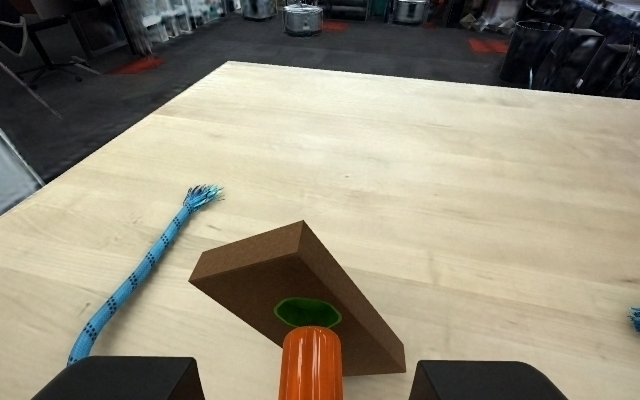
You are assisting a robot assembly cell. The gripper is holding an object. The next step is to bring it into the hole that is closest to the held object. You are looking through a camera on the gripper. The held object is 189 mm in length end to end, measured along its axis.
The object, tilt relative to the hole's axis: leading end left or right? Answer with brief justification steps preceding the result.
Leading end at [312, 333]
20 mm back along its center line: [311, 376]
If it were straight, that would be at [307, 375]
The difference has a component of 4.1 px right
At about 2.11 px/mm, that's 4.1 / 2.11 = 1.9 mm
Its back end leans asin(1.9 / 20) = 5° that way, so its leading end points left
Final answer: left
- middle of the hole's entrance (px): [307, 314]
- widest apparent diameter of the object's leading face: 47 px
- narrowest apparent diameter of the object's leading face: 19 px
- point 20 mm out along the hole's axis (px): [302, 353]
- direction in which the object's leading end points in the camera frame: [0.01, -0.69, 0.72]
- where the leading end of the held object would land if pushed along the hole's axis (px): [314, 315]
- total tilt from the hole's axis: 6 degrees
